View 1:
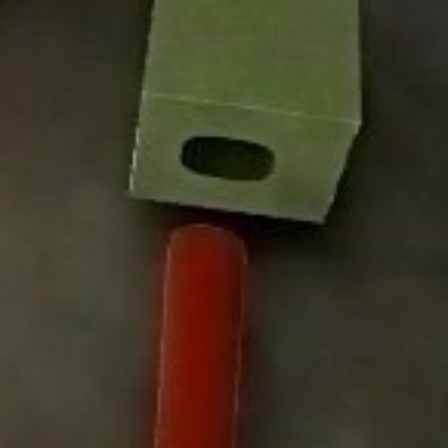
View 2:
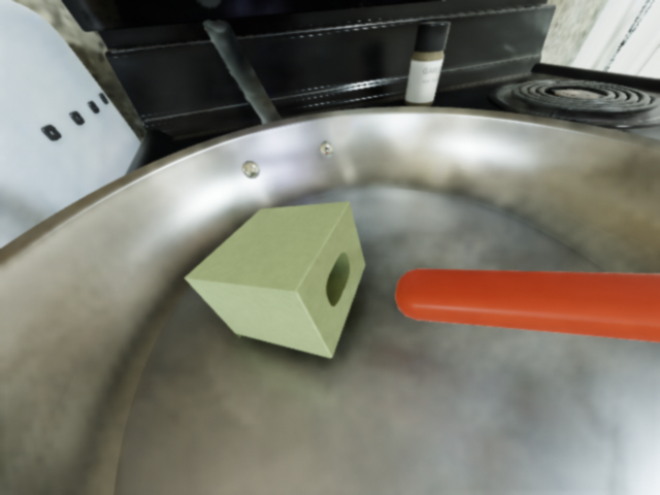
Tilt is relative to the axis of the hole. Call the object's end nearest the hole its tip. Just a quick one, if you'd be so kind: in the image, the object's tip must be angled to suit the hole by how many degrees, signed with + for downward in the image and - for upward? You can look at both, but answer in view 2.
-2.3°
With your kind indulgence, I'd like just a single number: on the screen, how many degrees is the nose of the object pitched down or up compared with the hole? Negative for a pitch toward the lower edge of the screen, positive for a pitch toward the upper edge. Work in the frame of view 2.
-2.3°
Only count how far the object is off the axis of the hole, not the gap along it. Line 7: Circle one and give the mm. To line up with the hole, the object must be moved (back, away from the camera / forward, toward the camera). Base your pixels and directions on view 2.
Back, away from the camera, 1.4 mm
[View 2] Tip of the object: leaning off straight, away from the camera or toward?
Away
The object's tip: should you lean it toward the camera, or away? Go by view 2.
toward
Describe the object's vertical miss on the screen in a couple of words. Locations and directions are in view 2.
Too far down
